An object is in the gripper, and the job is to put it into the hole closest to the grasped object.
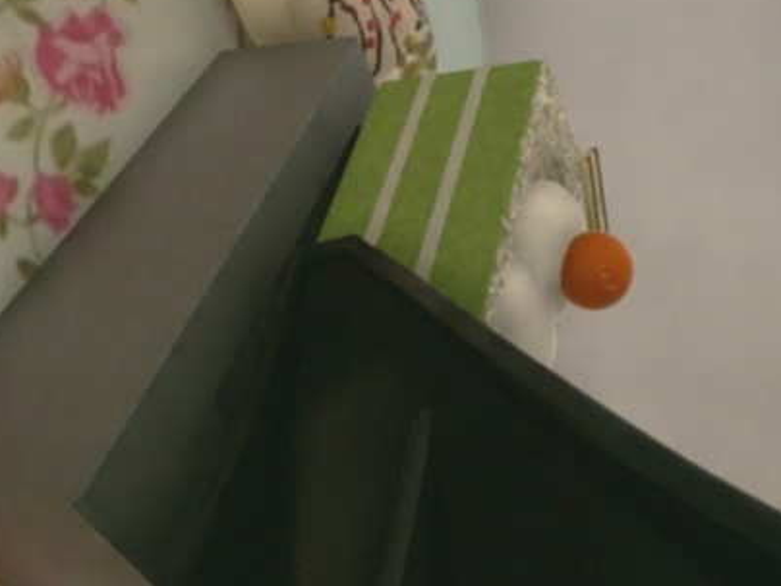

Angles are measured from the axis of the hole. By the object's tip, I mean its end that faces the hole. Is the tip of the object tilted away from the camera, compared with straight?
Yes
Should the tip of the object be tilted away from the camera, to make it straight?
No
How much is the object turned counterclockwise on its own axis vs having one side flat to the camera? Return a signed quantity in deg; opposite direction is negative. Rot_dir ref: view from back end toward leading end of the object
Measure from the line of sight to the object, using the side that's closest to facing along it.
-35
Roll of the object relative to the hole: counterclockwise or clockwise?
counterclockwise
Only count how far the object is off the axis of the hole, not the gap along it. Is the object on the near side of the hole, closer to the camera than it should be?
Yes
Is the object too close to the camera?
Yes.
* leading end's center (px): (362, 264)
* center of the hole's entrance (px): (329, 299)
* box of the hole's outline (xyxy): [210, 121, 402, 517]
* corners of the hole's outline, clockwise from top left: (359, 121), (402, 236), (292, 517), (210, 401)
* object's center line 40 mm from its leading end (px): (590, 262)
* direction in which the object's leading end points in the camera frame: [-0.91, 0.04, 0.41]
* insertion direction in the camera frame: [-0.95, 0.03, 0.33]
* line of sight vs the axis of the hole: 62 degrees
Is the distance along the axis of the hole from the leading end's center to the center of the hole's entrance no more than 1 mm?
no
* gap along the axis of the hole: 8.1 mm
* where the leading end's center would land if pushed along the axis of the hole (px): (320, 264)
